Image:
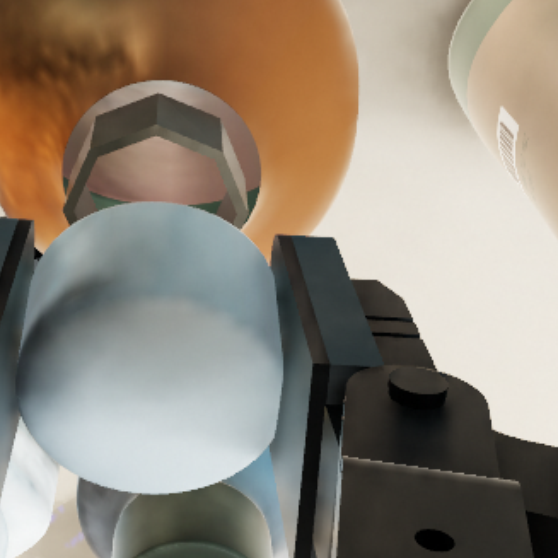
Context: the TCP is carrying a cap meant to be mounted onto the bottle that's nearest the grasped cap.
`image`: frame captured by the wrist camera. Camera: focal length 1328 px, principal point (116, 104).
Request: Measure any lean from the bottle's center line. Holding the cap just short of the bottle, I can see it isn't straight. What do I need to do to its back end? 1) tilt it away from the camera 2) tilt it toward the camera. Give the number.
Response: 2

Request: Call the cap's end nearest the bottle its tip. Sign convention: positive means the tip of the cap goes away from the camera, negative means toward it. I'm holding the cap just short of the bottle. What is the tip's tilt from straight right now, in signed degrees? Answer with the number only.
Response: -12.1

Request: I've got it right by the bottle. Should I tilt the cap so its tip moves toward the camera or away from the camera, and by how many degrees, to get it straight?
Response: Tip away from the camera, 12.1°

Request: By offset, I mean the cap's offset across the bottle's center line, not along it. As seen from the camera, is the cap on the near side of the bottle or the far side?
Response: far
